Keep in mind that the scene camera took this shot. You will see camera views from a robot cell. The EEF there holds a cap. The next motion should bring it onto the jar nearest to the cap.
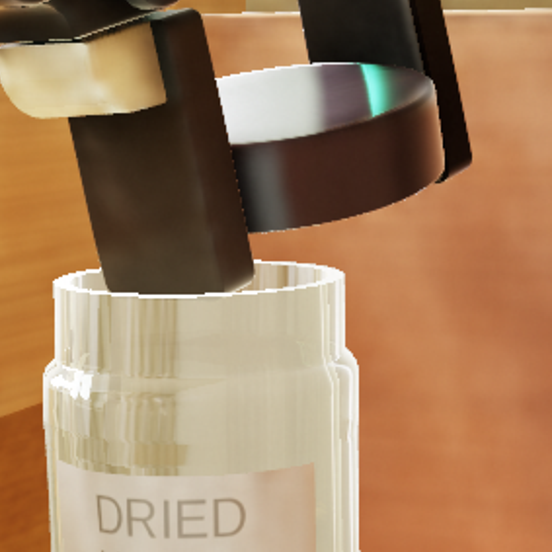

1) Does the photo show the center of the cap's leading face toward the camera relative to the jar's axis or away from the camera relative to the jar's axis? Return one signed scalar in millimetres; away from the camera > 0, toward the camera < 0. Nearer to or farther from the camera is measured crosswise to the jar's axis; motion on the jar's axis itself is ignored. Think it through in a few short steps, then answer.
Lower end at (289, 184), jar at (200, 275)
Gap along the axis ≈ 10.9 mm
Pushed straight on, it lands at (291, 261)
Its miss has a component of 11.0 px away from the camera
Scale that way ≈ 0.88 px/mm
Offset = 11.0 / 0.88 = 12.5 mm
Answer: 12.5
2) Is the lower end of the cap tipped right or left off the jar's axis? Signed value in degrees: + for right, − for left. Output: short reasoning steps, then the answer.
Lower end at (289, 184)
10 mm back along its center line: (279, 115)
If it were straight, that would be at (287, 112)
The difference has a component of 8.1 px left
At about 7.19 px/mm, that's 8.1 / 7.19 = 1.1 mm
Its back end leans asin(1.1 / 10) = 6° that way, so its lower end points right
Answer: 6
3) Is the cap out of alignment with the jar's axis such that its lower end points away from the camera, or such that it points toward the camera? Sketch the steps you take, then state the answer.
If it were straight, the cap would be seen about 85° from end-on
It's seen about 74° from end-on
Its back end leans 85 - 74 = 11° toward the camera, so its lower end points away from the camera
Answer: Away
